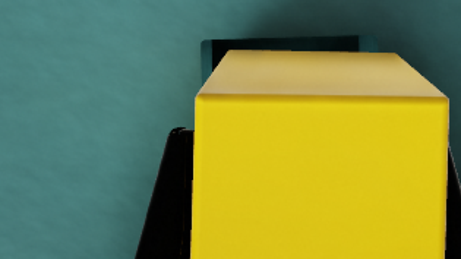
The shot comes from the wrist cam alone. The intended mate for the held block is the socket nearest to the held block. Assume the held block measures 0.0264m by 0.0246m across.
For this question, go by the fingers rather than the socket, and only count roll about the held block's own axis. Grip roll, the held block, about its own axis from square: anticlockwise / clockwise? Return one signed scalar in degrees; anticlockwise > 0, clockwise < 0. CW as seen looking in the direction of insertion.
-0.9

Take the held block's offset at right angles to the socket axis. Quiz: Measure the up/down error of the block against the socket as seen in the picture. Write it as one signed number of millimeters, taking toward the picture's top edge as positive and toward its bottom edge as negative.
-1.4 mm

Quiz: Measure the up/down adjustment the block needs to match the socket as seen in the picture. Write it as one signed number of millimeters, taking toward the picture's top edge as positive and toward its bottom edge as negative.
+1.4 mm

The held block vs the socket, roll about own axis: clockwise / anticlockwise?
Clockwise

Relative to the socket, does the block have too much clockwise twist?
Yes.

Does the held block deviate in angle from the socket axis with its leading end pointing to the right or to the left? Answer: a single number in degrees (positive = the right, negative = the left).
1.6
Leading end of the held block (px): (310, 129)
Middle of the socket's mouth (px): (292, 119)
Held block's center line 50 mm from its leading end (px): (321, 214)
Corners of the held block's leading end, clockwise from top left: (227, 49), (397, 52), (392, 208), (222, 208)
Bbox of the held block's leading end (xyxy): [222, 49, 397, 208]

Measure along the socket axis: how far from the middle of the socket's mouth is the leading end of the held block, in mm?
Can't tell exactly when looking along the axis: about 0 to 10 mm. A look from the side would settle it.
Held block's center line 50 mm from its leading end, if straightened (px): (335, 211)
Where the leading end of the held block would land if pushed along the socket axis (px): (310, 128)
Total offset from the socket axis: 3.2 mm
